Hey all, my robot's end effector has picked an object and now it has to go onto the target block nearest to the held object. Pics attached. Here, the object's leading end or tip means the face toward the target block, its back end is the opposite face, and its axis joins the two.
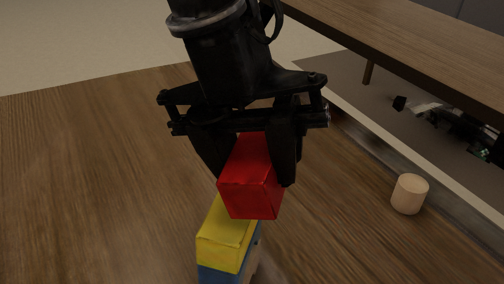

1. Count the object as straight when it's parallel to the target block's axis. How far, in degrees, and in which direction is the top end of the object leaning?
18° to the left
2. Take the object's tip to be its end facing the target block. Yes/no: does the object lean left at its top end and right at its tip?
yes
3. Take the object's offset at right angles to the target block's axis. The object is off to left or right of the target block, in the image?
Right
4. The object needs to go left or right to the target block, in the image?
Left
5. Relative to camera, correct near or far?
Near
